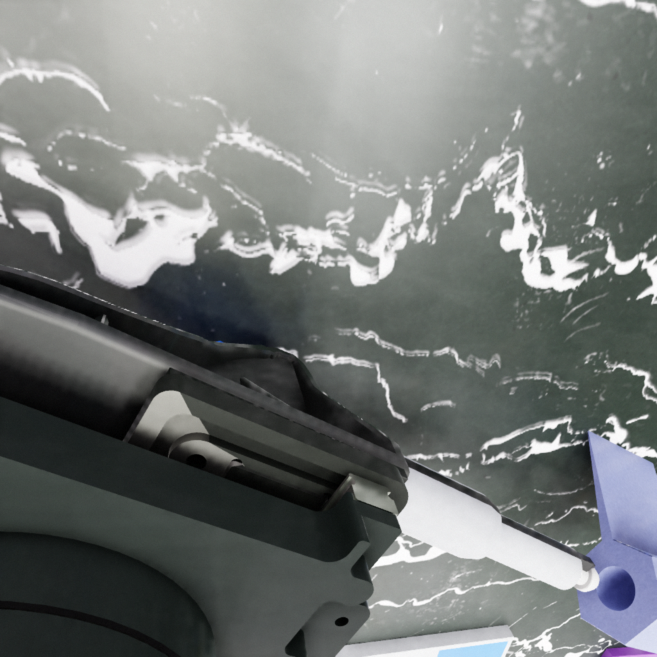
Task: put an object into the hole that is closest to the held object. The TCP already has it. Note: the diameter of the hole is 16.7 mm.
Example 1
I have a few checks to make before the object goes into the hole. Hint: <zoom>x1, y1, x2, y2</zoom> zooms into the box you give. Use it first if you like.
<zoom>427, 427, 657, 657</zoom>
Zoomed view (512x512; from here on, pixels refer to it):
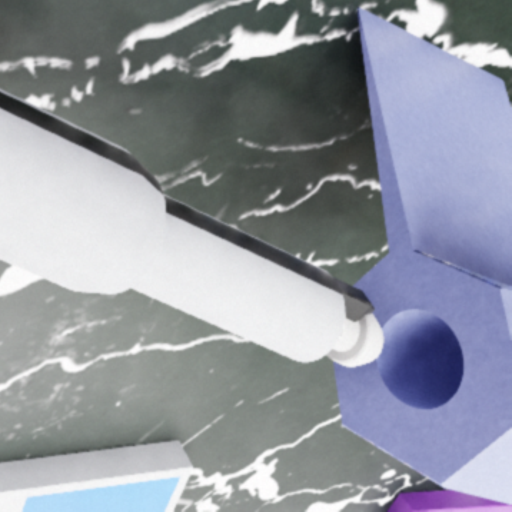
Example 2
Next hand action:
Tilt the object's back end 5° down in the image and 8° closer to the camera, pivoting on its leading end. Then guide it straight in.
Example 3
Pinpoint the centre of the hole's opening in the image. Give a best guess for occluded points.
x=418, y=358
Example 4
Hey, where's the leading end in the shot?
x=365, y=340
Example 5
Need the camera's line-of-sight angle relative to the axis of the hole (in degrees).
32°
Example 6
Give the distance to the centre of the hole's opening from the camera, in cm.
27.2 cm
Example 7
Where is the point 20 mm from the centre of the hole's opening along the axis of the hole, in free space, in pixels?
x=350, y=336
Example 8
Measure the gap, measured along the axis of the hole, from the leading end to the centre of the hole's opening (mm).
15.4 mm
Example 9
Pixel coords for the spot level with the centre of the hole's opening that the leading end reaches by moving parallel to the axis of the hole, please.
x=417, y=357
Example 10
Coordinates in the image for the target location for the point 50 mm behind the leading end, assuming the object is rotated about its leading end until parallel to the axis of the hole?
x=172, y=277
